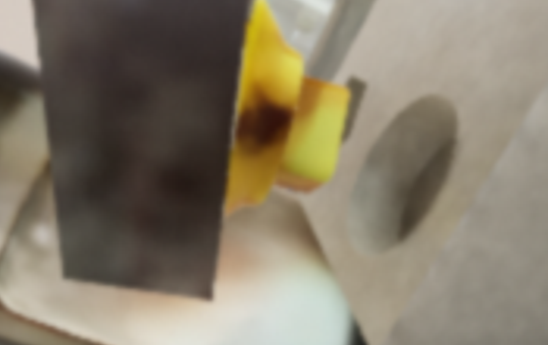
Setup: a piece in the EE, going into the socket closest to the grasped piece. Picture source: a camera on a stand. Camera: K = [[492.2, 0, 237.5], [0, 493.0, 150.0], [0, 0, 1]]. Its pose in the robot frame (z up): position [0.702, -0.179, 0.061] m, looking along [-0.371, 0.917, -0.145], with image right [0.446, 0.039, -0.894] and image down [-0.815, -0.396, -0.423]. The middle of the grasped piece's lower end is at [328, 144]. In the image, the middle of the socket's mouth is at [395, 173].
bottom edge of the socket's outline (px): [355, 250]
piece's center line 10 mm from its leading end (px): [267, 127]
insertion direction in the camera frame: [0.89, 0.42, 0.14]
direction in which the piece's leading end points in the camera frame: [0.96, 0.26, 0.05]
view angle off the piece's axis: 77°
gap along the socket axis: 9.7 mm
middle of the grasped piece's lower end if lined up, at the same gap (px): [339, 145]
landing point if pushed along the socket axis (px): [381, 169]

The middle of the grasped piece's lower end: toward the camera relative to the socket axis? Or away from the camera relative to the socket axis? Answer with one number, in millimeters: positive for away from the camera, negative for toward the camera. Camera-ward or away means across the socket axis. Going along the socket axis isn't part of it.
5.1

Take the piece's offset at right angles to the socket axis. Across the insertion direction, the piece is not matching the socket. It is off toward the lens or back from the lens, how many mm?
Back from the lens, 5.1 mm.

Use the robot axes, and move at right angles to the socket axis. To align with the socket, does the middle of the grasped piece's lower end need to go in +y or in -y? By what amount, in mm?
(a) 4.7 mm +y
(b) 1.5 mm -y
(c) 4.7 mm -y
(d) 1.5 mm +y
c

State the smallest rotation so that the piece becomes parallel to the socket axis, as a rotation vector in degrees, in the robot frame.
[1, 11, 0]

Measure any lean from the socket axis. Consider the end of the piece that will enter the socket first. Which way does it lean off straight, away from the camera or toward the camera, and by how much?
Toward the camera, 5°

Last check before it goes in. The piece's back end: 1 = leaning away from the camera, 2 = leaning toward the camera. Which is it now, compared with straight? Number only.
1

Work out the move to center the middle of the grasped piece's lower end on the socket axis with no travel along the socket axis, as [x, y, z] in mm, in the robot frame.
[1.9, -4.7, 0.0]

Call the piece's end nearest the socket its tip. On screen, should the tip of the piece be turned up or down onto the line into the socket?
down

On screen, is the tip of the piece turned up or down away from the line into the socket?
up
